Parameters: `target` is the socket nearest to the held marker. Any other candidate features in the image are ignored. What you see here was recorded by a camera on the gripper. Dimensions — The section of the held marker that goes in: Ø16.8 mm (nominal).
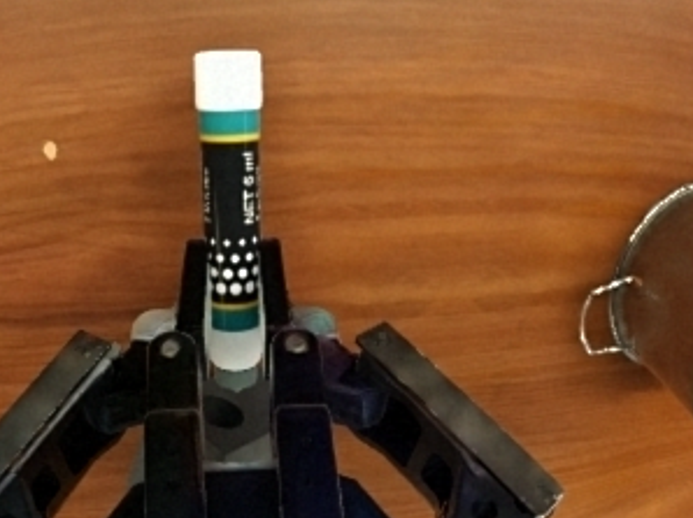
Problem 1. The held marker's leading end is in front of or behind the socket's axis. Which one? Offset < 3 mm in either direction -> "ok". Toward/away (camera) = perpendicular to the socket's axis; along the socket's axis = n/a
in front
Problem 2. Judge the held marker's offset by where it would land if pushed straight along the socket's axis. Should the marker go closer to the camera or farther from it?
Farther
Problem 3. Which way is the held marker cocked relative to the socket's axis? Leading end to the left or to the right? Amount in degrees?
20 degrees right
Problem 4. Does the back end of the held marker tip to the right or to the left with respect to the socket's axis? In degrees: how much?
20 degrees left
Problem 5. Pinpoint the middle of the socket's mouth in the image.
(219, 411)
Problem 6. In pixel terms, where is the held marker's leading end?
(236, 391)
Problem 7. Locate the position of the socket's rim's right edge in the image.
(243, 421)
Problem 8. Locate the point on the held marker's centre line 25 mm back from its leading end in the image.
(234, 318)
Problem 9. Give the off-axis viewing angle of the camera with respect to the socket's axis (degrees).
56
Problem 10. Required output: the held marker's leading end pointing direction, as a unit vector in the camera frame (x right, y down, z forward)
[0.03, 0.94, 0.35]
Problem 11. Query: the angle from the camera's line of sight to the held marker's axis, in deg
61
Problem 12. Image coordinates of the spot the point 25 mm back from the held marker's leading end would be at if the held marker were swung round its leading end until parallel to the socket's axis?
(262, 325)
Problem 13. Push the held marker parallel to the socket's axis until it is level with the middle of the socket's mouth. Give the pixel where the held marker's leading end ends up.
(219, 433)
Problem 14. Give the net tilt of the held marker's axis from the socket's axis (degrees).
20
